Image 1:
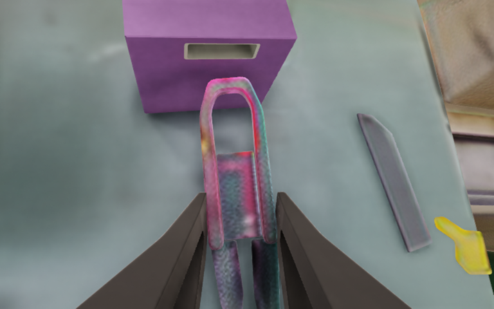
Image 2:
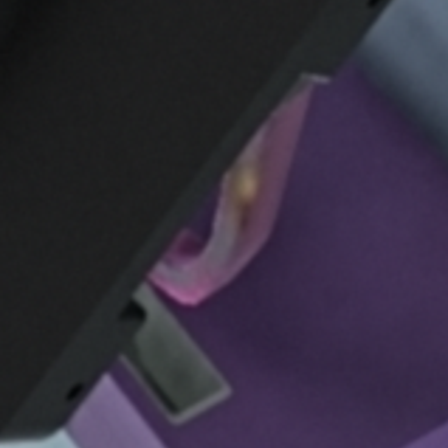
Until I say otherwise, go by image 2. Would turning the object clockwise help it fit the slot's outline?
Yes.

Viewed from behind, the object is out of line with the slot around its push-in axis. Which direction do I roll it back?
Clockwise

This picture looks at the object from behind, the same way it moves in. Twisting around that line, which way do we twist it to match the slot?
Clockwise.

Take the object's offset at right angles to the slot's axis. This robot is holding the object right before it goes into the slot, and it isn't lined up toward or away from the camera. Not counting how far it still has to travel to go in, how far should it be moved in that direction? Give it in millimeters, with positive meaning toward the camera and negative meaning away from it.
+3.5 mm

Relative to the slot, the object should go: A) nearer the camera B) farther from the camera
A

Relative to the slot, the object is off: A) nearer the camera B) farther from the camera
B

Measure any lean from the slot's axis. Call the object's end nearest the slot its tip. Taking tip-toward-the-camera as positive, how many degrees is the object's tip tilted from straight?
5 degrees

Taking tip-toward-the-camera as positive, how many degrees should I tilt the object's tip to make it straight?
-5 degrees

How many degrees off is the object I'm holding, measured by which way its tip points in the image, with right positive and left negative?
-16°

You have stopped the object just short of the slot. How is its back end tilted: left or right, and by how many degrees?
Right, 16°

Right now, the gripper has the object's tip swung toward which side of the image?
Left

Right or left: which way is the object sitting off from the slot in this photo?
right
